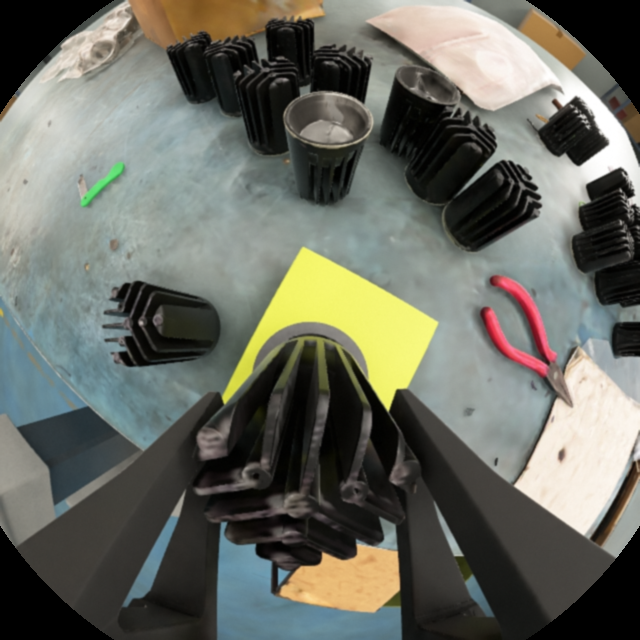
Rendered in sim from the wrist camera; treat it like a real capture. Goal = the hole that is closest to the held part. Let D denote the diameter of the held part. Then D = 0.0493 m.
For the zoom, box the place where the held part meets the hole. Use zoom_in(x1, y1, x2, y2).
zoom_in(140, 280, 430, 570)
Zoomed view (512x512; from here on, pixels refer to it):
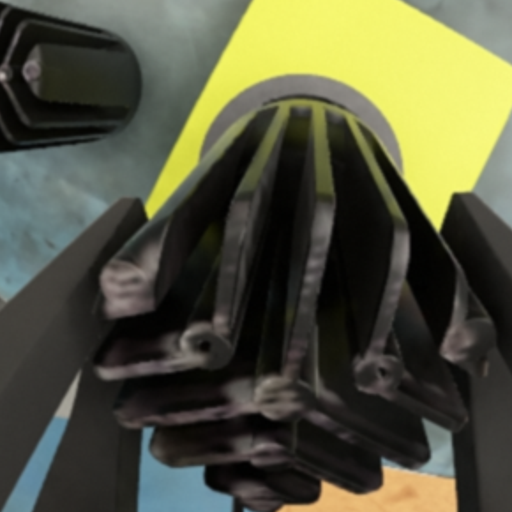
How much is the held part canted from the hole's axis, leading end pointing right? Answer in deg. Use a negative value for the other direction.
1
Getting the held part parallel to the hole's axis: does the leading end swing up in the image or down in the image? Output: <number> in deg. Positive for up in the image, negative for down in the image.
-4
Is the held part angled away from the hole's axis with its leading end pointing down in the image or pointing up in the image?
up
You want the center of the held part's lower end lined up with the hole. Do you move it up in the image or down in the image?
up
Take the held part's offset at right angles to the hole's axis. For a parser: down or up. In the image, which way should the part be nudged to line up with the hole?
up
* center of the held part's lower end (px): (299, 197)
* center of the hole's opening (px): (300, 178)
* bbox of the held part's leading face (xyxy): [203, 99, 397, 284]
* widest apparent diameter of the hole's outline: 167 px
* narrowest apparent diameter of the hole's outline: 162 px
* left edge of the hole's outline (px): (216, 176)
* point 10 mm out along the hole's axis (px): (300, 184)
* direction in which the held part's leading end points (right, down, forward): [-0.02, -0.02, 1.00]
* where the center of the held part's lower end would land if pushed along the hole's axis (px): (300, 181)
